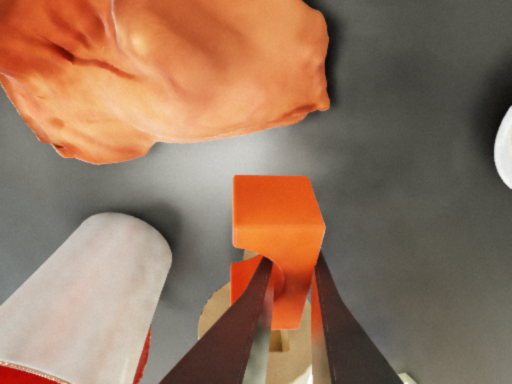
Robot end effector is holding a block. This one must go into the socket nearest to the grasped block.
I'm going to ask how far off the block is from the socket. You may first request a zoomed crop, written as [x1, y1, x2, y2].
[100, 94, 390, 384]
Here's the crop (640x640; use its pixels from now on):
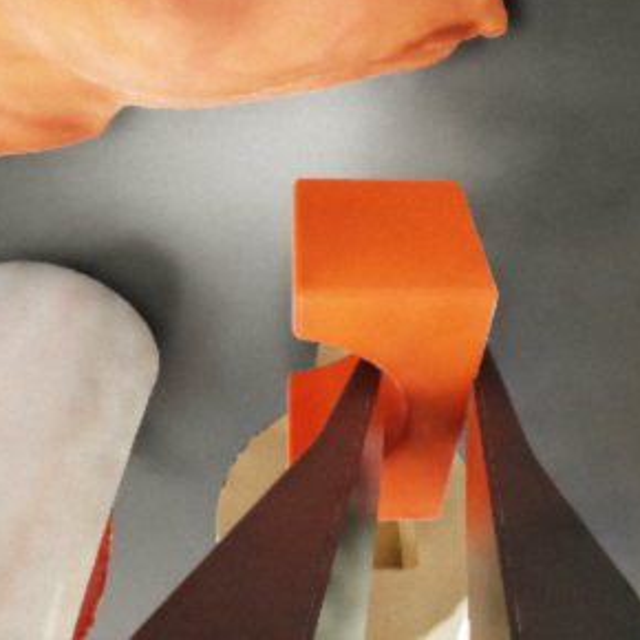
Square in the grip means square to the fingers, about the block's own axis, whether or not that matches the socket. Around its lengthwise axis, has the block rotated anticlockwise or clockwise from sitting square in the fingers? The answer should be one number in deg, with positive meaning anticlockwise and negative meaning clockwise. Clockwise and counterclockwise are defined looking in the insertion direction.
+11
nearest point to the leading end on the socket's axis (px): (361, 413)
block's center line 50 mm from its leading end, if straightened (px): (377, 275)
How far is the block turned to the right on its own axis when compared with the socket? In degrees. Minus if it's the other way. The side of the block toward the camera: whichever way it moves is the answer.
+1
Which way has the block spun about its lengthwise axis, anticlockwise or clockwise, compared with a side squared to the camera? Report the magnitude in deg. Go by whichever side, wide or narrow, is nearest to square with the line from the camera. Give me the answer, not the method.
anticlockwise, 11°
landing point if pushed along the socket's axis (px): (348, 550)
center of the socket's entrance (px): (351, 508)
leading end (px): (358, 456)
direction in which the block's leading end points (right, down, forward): [-0.06, 0.80, 0.60]
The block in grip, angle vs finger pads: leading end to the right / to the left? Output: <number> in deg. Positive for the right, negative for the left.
-6
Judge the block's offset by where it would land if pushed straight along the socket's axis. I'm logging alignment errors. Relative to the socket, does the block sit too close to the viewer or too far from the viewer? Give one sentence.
It sits too close to the viewer.
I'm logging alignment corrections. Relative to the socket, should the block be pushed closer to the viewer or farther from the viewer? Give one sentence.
It should be pushed farther from the viewer.
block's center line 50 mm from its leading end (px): (381, 276)
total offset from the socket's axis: 10.8 mm
